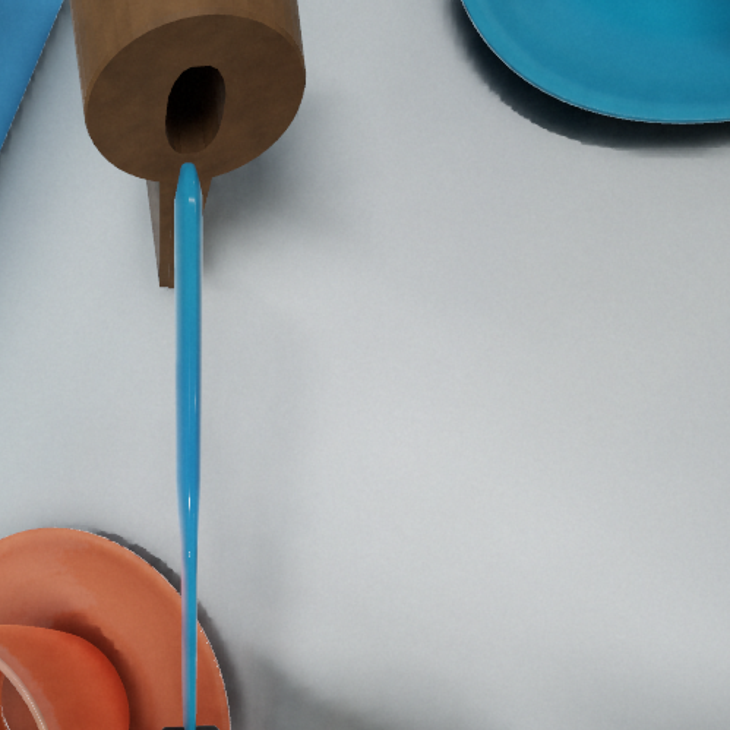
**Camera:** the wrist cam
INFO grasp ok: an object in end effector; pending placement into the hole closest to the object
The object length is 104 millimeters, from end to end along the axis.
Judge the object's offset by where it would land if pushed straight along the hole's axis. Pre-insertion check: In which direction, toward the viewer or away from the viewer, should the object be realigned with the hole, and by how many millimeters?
Away from the viewer, 4 mm
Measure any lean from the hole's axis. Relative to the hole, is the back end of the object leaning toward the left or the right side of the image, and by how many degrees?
Toward the left side, 8 degrees
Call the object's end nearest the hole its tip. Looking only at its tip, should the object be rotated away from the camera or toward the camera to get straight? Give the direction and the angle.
Away from the camera, 9°
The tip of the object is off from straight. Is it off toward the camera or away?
toward
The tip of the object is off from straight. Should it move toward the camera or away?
away
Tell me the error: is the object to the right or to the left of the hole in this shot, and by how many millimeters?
To the left, 2 millimeters
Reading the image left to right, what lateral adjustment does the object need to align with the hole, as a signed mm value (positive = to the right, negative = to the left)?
+2 mm
